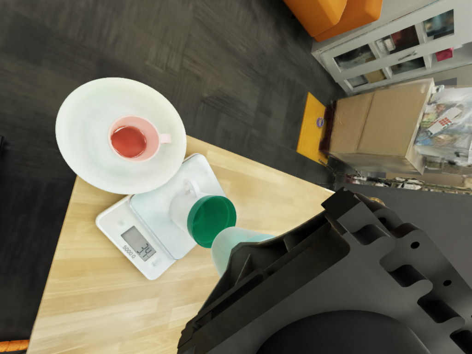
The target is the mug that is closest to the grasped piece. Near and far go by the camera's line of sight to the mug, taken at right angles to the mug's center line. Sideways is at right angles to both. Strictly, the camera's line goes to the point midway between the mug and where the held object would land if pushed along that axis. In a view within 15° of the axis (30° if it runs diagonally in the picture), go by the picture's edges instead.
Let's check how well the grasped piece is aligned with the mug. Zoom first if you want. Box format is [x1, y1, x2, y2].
[120, 190, 280, 350]
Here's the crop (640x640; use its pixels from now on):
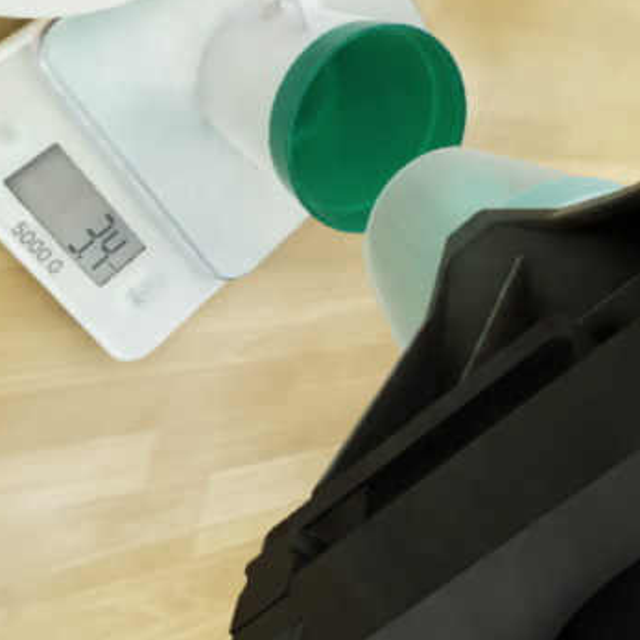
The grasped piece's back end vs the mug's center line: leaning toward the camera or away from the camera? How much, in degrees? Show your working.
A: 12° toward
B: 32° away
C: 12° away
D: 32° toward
If it were straight, the grasped piece would be seen about 44° from end-on
It's seen about 32° from end-on
Its back end leans 44 - 32 = 12° toward the camera, so its leading end points away from the camera
Final answer: A
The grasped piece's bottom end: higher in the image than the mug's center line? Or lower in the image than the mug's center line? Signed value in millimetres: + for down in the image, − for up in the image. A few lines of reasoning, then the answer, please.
Leading end at (445, 233), mug at (385, 128)
Gap along the axis ≈ 38.8 mm
Pushed straight in, it lands at (380, 193)
Its miss has a component of 59.3 px down in the image
Scale that way ≈ 2.94 px/mm
Offset = 59.3 / 2.94 = 20.2 mm
Final answer: 20.2
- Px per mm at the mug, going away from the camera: 2.3
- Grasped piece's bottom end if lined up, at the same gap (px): (451, 160)
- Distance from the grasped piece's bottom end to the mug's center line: 23.4 mm
